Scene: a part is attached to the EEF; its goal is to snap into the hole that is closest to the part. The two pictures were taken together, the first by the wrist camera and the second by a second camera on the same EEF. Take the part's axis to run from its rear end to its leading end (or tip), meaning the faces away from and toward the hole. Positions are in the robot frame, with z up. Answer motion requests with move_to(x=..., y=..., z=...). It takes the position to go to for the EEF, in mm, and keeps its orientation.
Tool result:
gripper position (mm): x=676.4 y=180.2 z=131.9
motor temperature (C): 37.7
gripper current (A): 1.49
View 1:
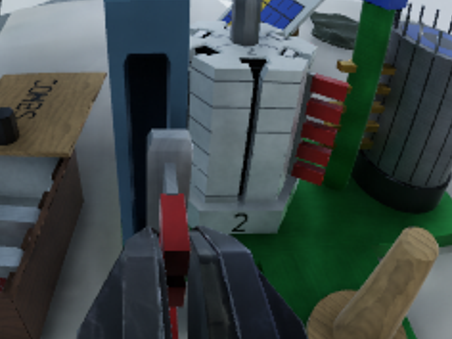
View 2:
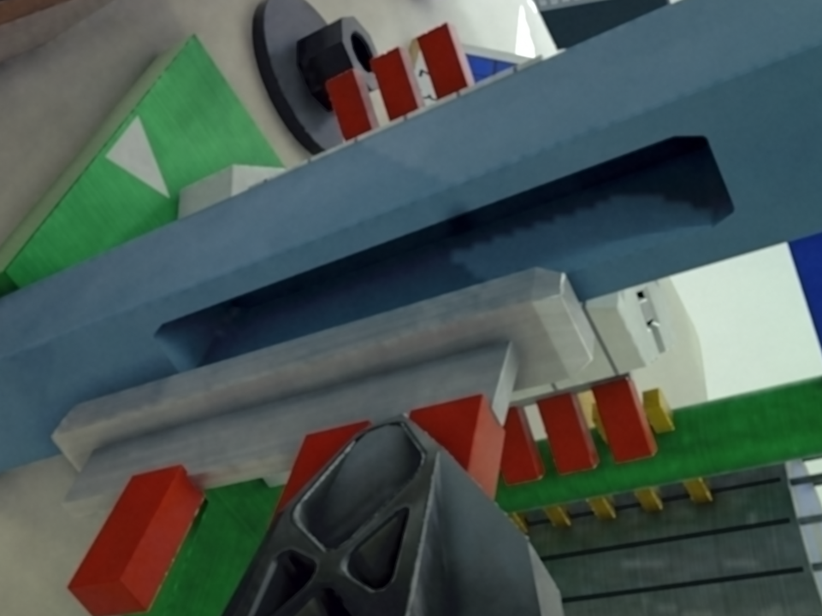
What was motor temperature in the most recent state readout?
37.7 C
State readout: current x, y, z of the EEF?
x=676.4 y=180.2 z=131.9
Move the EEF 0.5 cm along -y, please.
move_to(x=676.4, y=175.2, z=131.9)
